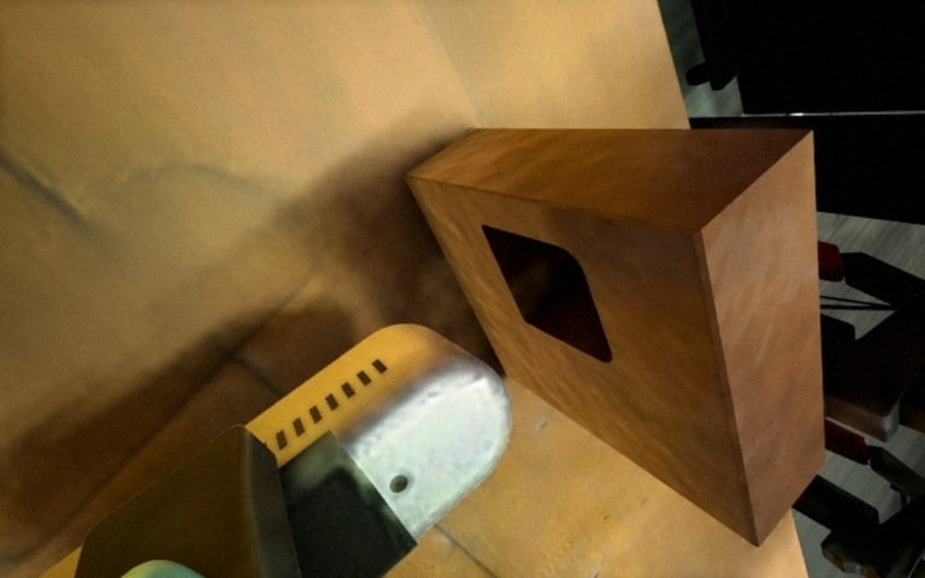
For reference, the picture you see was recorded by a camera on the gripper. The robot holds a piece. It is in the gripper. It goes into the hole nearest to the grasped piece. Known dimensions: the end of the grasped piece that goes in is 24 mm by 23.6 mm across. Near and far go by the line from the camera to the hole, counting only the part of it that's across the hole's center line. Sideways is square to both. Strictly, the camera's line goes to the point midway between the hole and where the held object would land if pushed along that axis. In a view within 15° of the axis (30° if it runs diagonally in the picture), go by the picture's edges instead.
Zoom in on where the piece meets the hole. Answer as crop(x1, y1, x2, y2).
crop(290, 18, 850, 578)
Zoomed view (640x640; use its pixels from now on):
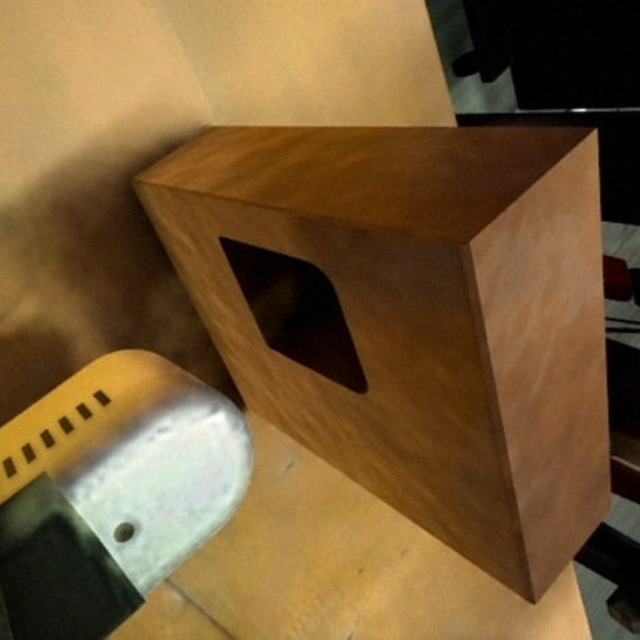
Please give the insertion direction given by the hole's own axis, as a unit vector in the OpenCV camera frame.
[0.76, -0.59, 0.29]
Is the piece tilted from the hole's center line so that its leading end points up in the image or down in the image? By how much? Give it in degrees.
Down, 1°
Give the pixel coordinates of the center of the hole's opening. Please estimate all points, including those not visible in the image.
x=291, y=314
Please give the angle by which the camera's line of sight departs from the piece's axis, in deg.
78°
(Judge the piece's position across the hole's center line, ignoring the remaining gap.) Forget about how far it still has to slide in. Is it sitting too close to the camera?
No
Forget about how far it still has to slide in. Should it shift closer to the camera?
Yes
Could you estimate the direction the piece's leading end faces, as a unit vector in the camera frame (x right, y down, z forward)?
[0.77, -0.57, 0.28]
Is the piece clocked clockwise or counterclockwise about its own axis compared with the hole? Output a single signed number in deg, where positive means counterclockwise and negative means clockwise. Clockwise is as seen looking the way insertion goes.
8
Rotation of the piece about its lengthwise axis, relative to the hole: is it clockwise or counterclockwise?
Counterclockwise
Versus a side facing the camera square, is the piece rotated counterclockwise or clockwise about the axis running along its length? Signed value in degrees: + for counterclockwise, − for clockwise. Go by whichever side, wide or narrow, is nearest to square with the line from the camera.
-31
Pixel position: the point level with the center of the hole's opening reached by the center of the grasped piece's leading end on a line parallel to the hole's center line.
x=294, y=324
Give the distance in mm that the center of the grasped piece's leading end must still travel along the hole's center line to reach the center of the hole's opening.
17.9 mm
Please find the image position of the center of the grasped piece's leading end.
x=211, y=394
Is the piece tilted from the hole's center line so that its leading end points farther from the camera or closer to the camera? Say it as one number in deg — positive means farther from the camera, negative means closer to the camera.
0
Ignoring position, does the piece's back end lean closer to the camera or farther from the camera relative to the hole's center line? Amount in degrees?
0°
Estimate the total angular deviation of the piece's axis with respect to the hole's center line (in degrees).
1°
